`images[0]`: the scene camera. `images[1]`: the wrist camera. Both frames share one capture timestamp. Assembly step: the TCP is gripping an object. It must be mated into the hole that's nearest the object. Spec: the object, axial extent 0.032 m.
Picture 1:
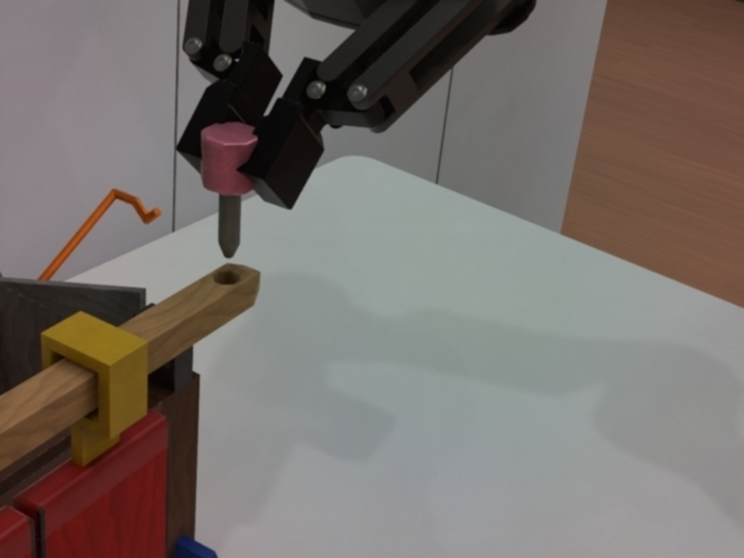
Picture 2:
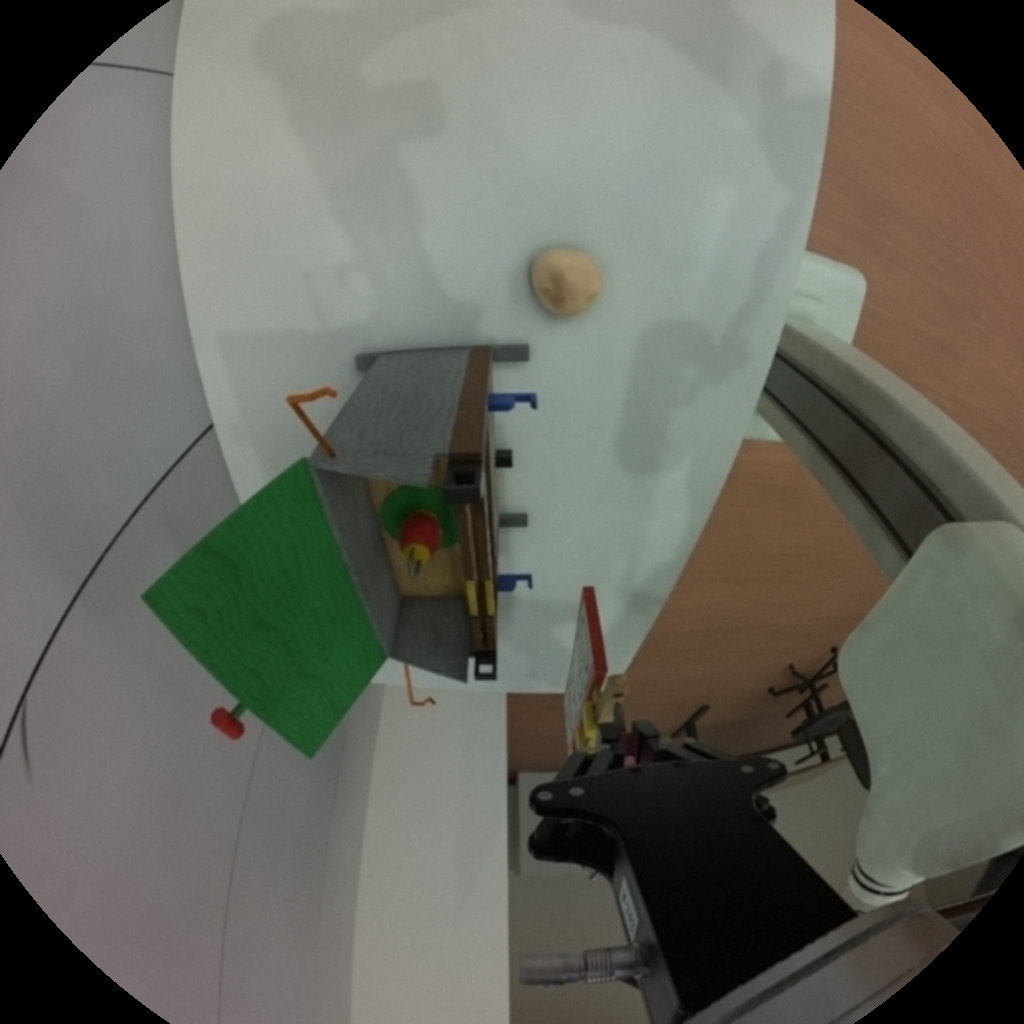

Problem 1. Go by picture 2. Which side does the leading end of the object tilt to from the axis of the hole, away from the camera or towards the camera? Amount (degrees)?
Away, 1 deg
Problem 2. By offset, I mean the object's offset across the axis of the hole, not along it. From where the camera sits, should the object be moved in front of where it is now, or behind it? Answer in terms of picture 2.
behind
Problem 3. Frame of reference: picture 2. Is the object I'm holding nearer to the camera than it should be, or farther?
It's nearer than it should be.
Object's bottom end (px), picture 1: (228, 257)
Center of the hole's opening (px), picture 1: (225, 278)
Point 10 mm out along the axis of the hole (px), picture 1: (227, 241)
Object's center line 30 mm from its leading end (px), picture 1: (231, 140)
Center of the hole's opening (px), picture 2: (617, 695)
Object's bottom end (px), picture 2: (617, 702)
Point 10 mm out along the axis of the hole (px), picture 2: (619, 713)
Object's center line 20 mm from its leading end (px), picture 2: (621, 738)
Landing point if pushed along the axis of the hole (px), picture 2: (615, 694)
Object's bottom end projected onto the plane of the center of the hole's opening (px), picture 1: (227, 273)
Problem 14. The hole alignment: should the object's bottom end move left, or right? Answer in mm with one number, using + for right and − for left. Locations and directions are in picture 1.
-0.4
